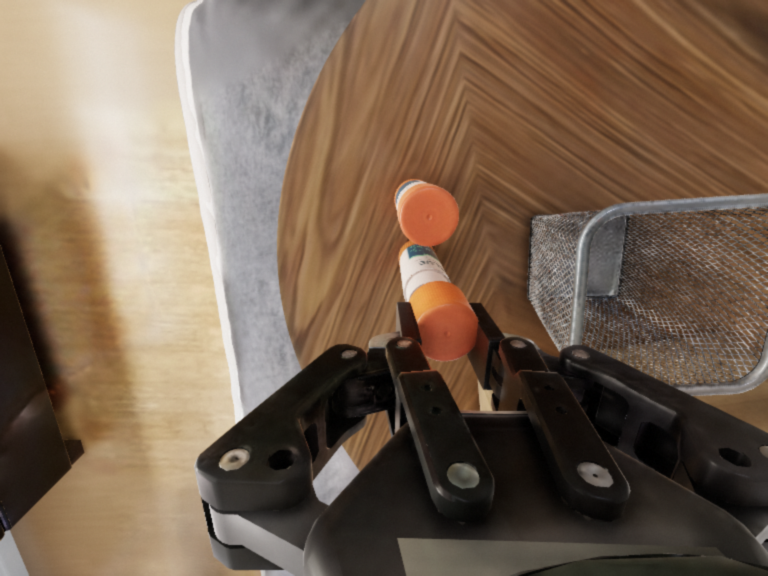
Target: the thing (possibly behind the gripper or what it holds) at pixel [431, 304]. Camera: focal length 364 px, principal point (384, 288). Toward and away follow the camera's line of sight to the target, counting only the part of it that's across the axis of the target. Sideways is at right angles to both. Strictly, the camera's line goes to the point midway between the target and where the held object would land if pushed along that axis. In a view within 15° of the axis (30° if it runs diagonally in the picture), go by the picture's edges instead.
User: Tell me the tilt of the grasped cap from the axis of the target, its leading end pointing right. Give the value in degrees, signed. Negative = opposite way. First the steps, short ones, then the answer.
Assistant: Leading end at (436, 308)
20 mm back along its center line: (445, 328)
If it were straight, that would be at (443, 326)
The difference has a component of 0.8 px right
At about 2.43 px/mm, that's 0.8 / 2.43 = 0.3 mm
Its back end leans asin(0.3 / 20) = 1° that way, so its leading end points left
Answer: -1
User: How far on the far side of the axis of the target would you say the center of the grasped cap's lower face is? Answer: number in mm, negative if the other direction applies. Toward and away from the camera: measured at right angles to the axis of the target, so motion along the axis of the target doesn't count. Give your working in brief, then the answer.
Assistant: Leading end at (436, 308), target at (431, 304)
Gap along the axis ≈ 12.6 mm
Pushed straight on, it lands at (433, 299)
Its miss has a component of 4.5 px to the near side
Scale that way ≈ 1.86 px/mm
Offset = 4.5 / 1.86 = 2.4 mm
Answer: -2.4
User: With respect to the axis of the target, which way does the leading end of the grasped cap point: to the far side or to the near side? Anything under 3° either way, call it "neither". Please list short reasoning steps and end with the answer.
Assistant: If it were straight, the grasped cap would be seen about 23° from end-on
It's seen about 27° from end-on
Its back end leans 27 - 23 = 4° to the far side, so its leading end points to the near side
Answer: Near side
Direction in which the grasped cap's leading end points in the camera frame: [-0.03, -0.37, 0.93]
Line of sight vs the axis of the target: 22°
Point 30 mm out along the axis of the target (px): (440, 329)
